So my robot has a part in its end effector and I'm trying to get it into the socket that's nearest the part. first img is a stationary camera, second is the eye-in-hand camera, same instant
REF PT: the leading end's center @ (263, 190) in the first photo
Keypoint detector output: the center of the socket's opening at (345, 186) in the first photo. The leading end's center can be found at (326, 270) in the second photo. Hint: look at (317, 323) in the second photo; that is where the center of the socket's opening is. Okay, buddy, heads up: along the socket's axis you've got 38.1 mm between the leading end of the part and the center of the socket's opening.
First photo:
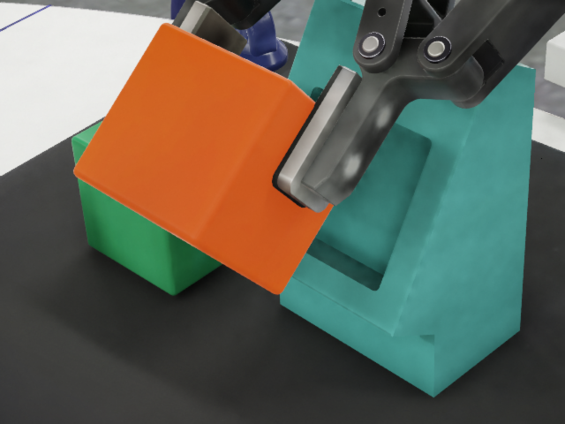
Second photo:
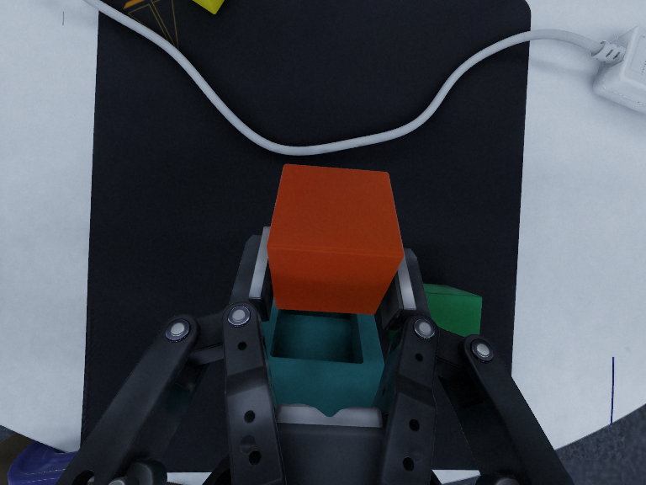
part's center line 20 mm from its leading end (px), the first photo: (230, 166)
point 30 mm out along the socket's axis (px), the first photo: (284, 182)
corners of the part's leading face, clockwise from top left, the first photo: (247, 89), (369, 149), (281, 298), (163, 228)
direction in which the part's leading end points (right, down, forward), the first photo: [0.46, 0.32, 0.83]
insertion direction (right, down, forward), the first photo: [0.64, 0.03, 0.77]
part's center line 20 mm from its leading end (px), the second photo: (330, 248)
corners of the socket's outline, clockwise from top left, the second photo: (281, 291), (354, 298), (363, 364), (269, 356)
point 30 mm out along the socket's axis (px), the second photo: (324, 285)
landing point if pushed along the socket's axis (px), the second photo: (318, 319)
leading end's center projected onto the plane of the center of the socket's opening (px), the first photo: (341, 195)
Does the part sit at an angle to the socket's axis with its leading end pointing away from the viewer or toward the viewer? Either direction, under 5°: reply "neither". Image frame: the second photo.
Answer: away
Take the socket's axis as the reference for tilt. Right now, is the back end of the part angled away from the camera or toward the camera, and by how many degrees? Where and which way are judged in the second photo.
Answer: Toward the camera, 20 degrees
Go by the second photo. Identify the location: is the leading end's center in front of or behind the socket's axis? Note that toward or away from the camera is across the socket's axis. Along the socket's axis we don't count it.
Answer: behind
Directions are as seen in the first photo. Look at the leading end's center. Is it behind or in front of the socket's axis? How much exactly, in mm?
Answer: behind, 1 mm
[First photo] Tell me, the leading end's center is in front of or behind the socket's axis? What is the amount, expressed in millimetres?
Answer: behind, 1 mm
